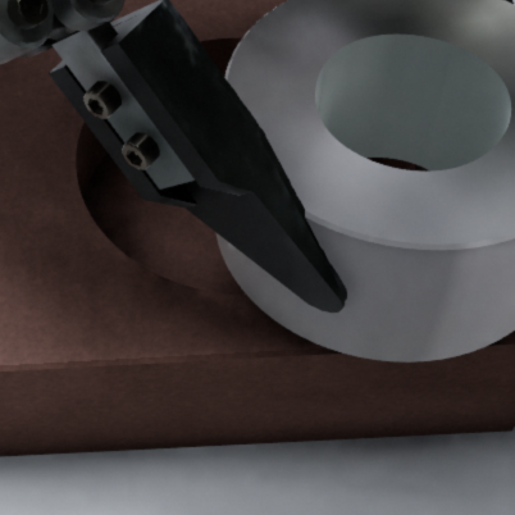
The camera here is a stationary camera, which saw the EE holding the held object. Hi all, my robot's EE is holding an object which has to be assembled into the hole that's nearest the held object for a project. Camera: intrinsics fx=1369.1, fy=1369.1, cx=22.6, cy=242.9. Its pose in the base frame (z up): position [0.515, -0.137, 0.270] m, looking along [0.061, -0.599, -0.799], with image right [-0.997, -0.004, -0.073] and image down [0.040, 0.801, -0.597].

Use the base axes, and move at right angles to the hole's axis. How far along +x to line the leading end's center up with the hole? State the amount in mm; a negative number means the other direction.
24.3

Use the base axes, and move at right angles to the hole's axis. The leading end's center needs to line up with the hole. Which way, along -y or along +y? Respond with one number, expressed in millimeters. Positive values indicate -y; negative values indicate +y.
17.8

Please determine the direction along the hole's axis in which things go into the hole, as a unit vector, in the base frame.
[0.00, 0.00, -1.00]

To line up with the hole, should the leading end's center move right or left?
left

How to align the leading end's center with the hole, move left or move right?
left

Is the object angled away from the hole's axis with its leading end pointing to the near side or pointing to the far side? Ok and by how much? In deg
near side, 1°

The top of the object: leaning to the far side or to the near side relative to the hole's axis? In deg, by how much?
far side, 1°

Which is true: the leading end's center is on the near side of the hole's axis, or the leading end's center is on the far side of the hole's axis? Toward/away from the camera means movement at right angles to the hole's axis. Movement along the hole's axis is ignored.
near side

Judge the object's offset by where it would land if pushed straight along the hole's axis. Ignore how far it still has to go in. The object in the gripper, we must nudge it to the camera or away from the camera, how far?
Away from the camera, 11.7 mm.

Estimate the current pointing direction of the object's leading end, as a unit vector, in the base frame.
[0.01, 0.02, -1.00]

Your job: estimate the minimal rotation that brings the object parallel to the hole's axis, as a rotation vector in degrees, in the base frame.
[-1, 0, 0]
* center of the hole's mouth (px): [243, 156]
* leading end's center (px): [384, 221]

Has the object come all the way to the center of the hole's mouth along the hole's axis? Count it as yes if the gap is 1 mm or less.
yes
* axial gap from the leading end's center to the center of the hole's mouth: 0.9 mm
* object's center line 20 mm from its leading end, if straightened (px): [400, 151]
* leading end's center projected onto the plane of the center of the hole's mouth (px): [384, 224]
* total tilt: 1°
